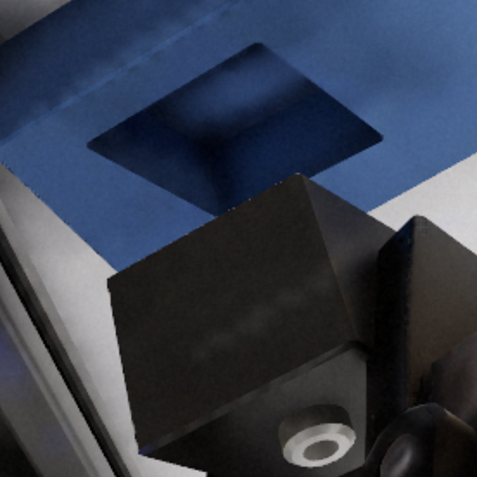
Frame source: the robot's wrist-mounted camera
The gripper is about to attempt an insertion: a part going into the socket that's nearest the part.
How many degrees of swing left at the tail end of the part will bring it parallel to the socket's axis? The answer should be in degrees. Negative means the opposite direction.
2
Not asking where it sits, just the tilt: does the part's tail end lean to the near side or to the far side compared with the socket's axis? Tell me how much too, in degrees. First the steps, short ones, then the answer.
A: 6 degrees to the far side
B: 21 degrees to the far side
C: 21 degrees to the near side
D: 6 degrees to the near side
If it were straight, the part would be seen about 45° from end-on
It's seen about 51° from end-on
Its tail end leans 51 - 45 = 6° to the far side, so its leading end points to the near side
So: A
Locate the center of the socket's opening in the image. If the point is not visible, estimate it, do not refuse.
(239, 141)
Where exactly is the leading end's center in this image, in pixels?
(270, 261)
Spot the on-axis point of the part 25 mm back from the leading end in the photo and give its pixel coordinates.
(321, 432)
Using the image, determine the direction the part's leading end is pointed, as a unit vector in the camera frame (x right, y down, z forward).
[-0.26, -0.76, 0.60]
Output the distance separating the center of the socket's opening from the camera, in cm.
16.7 cm
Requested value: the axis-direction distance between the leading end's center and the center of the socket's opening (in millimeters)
24.6 mm
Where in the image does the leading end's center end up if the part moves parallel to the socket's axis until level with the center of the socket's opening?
(239, 137)
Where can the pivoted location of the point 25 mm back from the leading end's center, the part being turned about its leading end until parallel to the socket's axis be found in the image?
(311, 421)
